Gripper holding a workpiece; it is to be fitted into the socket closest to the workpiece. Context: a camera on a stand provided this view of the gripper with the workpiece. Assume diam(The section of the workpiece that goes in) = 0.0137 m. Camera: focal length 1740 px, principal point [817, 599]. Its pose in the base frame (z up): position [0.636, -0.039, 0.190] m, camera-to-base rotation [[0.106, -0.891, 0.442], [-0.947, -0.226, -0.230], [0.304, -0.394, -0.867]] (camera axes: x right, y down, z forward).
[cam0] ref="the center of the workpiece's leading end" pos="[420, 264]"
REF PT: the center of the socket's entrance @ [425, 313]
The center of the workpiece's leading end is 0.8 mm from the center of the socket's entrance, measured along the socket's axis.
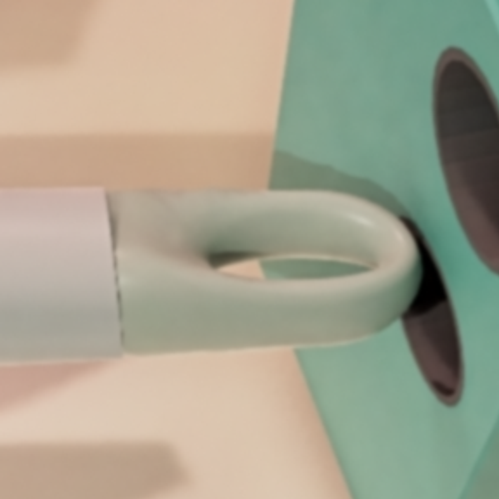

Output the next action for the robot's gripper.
Tilt the workpiece's rear end 10.9° toward the bottom of the picture and 5.4° toward the viewer, pivoting on its leading end. Shift the workpiece 4.1 mm toward the bottom of the picture and 5.0 mm away from the viewer. Then push it straight in.
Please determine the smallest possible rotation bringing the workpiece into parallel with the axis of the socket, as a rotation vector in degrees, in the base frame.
[-1, 0, 12]
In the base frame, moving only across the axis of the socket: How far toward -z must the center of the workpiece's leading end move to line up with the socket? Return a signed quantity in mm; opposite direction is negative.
6.4
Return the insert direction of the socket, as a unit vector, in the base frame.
[0.55, -0.84, 0.00]
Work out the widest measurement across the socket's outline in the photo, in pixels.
176 px
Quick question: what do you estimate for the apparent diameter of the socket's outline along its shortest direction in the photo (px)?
49 px
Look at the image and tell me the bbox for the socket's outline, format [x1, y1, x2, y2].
[392, 226, 459, 396]
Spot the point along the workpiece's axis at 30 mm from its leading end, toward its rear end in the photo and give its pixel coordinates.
[42, 276]
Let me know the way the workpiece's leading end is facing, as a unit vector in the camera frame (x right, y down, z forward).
[0.92, -0.10, 0.39]
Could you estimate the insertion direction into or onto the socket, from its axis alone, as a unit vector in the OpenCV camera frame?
[0.85, -0.30, 0.43]
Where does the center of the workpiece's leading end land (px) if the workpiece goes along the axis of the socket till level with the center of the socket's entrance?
[429, 262]
